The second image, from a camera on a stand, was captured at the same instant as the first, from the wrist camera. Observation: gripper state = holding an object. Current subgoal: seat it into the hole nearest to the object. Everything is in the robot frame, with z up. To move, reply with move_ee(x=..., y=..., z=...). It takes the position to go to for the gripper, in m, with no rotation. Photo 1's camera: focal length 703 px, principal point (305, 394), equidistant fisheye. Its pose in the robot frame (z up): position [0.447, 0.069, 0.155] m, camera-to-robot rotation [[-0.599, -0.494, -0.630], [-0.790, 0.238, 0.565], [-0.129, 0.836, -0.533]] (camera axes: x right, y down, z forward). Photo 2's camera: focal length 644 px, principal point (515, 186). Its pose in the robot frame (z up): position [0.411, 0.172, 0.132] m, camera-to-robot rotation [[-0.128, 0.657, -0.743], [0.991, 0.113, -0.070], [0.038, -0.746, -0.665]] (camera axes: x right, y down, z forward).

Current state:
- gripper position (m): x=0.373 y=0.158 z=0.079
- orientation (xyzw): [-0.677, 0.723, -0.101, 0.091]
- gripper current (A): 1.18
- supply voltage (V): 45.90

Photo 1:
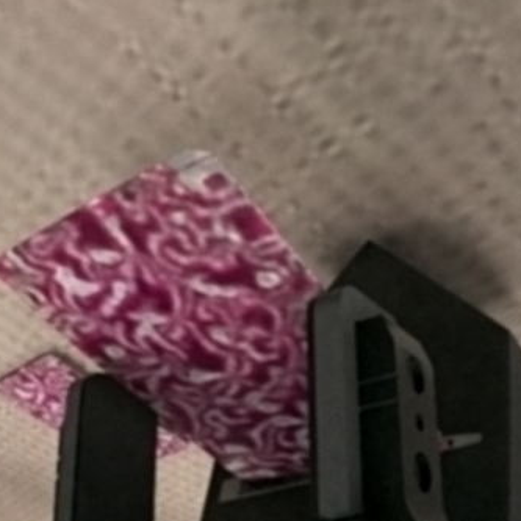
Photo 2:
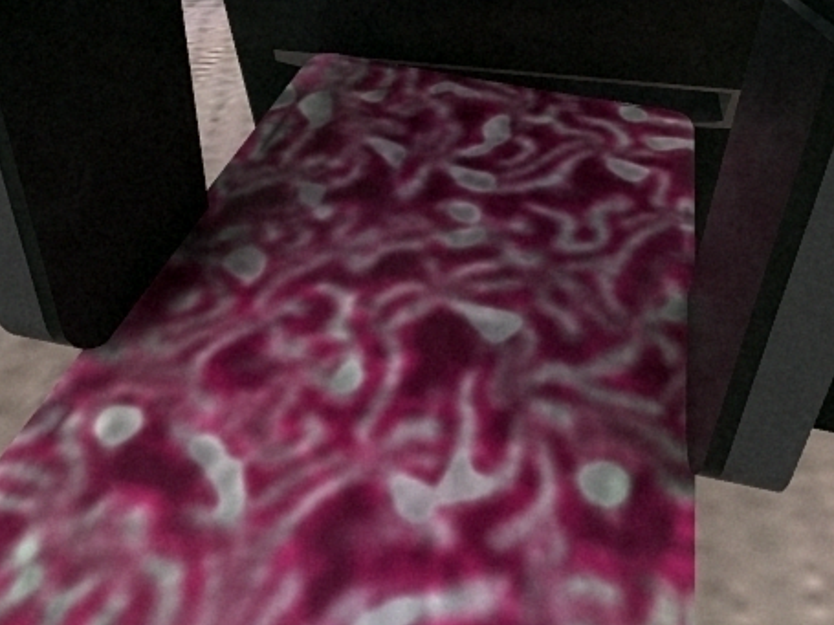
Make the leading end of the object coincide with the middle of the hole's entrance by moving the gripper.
move_ee(x=0.371, y=0.161, z=0.076)

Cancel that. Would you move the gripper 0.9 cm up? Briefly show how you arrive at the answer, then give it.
Now at x=0.373 y=0.158 z=0.079
Move by x=0.000 y=0.000 z=0.009
x: 0.373 + 0.000 = 0.373
y: 0.158 + 0.000 = 0.158
z: 0.079 + 0.009 = 0.088
=> move_ee(x=0.373, y=0.158, z=0.088)
